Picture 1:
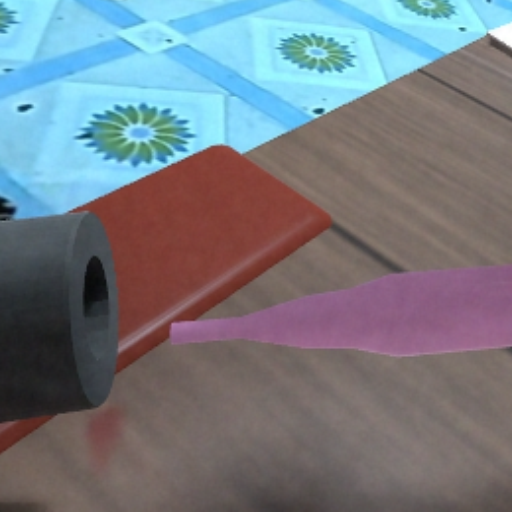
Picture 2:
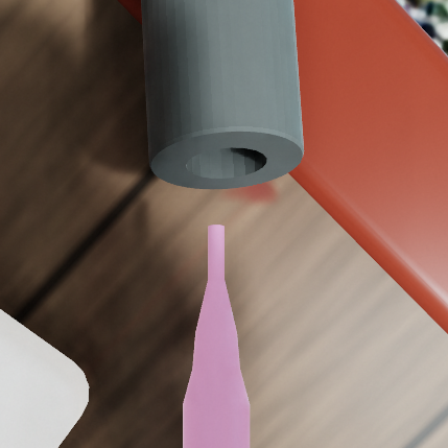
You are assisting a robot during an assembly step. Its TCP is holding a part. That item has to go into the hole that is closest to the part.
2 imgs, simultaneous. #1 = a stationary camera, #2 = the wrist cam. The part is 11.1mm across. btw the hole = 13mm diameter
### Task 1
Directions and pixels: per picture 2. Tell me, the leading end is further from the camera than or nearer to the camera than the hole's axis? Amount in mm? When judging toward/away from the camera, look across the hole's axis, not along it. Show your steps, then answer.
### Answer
Picture 2: leading end at (216, 226), hole at (226, 164)
Picture 1: leading end at (172, 333), hole at (97, 306)
Let g be the gap along the axis, d the offset away from picture 2's camera, and s the offset to the right in picture 2
s ≈ -2.3 mm
In picture 2 it looks 10.0 mm out along the axis: 0.93 g + 0.36 d = 10.0
In picture 1 it looks 4.8 mm across the axis (down is positive): 0.66 d - 0.75 s = 4.8
Solving: g = 8.9 mm, d = 4.7 mm
Answer: 4.7 mm further
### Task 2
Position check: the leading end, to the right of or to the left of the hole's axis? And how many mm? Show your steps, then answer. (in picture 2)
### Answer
Leading end at (216, 226), hole at (226, 164)
Gap along the axis ≈ 8.9 mm
Pushed straight in, it lands at (213, 175)
Its miss has a component of 13.8 px to the left
Scale that way ≈ 6.02 px/mm
Offset = 13.8 / 6.02 = 2.3 mm
Answer: 2.3 mm left
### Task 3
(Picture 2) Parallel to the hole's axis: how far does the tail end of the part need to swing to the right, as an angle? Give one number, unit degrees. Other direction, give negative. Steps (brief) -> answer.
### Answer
Leading end at (216, 226)
30 mm back along its center line: (216, 404)
If it were straight, that would be at (226, 404)
The difference has a component of 10.2 px to the left
At about 6.02 px/mm, that's 10.2 / 6.02 = 1.7 mm
Its tail end leans asin(1.7 / 30) = 3° that way, so its leading end points to the right
Answer: +3
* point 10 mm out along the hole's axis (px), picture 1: (175, 295)
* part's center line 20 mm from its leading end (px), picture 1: (321, 320)
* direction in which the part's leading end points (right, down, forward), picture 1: [-0.99, 0.05, -0.11]
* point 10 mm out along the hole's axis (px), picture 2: (230, 224)
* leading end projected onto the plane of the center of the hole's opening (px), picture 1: (102, 343)
